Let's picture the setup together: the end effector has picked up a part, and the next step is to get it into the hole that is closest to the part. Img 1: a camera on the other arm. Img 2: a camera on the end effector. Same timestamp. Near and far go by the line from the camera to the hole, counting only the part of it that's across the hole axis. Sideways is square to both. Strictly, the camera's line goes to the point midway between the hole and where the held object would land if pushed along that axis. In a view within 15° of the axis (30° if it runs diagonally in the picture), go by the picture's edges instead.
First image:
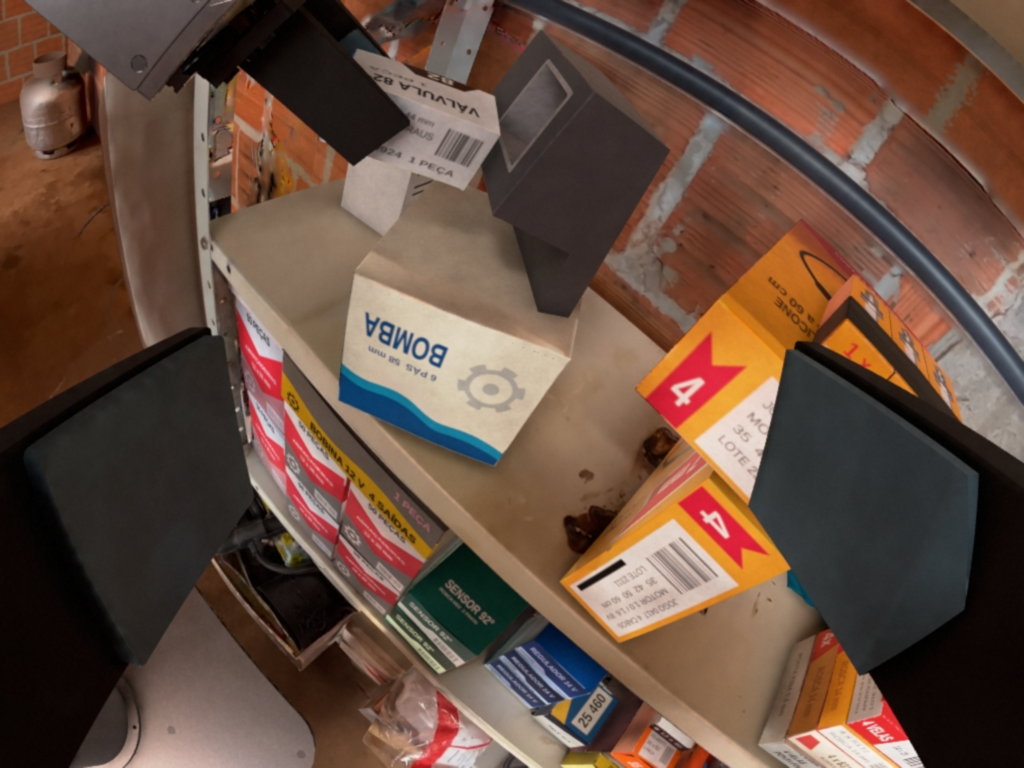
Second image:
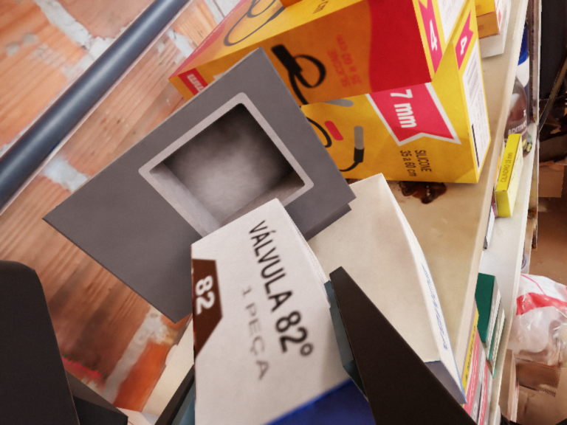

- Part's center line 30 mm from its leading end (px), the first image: (420, 119)
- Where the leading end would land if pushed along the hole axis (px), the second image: (255, 242)
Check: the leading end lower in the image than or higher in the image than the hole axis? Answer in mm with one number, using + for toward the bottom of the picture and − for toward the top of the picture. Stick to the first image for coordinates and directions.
23
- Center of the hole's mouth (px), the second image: (231, 178)
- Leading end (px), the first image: (479, 142)
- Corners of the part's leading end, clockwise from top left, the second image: (190, 243), (279, 193), (315, 257), (238, 300)
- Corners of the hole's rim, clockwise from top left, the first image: (546, 63), (569, 95), (511, 166), (497, 125)
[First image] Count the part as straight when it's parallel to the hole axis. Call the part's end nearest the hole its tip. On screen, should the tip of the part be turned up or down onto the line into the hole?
down
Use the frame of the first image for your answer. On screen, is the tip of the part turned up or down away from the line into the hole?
up
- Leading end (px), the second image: (257, 251)
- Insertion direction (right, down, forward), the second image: [-0.18, -0.41, 0.90]
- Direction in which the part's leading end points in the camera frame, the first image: [0.85, 0.18, 0.50]
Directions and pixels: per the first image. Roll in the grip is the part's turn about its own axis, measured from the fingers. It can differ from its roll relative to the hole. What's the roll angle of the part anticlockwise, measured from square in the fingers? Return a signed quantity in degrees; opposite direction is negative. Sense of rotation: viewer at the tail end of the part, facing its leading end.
-6.9
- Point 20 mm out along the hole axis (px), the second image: (233, 198)
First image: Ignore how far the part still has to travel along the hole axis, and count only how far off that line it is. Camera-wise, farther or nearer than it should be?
Farther
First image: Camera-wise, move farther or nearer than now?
Nearer
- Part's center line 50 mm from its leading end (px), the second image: (289, 364)
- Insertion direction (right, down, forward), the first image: [0.80, 0.23, 0.55]
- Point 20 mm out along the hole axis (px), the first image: (492, 89)
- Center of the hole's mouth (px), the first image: (529, 111)
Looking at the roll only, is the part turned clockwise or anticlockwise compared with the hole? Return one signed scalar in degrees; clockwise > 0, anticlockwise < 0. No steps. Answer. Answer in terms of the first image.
7.4
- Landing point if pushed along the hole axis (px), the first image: (491, 148)
